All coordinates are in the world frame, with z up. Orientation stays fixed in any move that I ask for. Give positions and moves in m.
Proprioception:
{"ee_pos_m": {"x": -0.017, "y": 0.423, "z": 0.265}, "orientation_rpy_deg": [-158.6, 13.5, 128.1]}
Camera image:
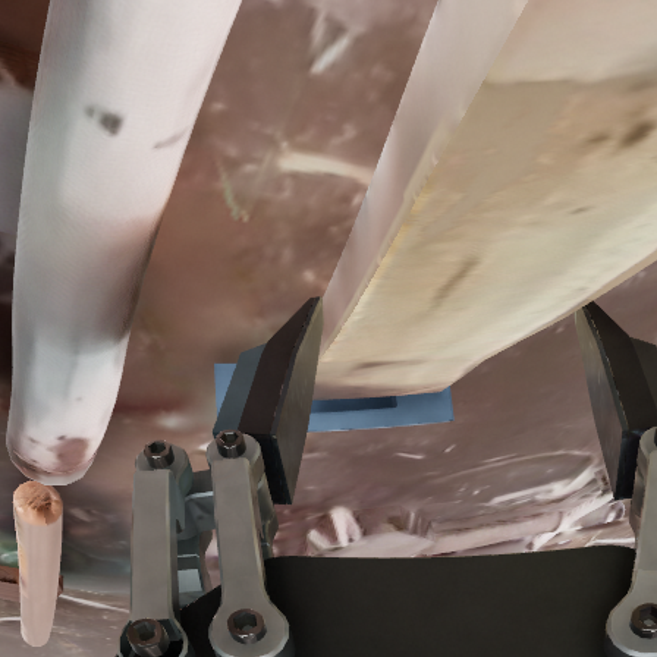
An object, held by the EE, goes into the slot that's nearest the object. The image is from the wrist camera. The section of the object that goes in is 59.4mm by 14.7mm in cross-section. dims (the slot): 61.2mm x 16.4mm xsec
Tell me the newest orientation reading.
[-158.6, 13.5, 128.1]
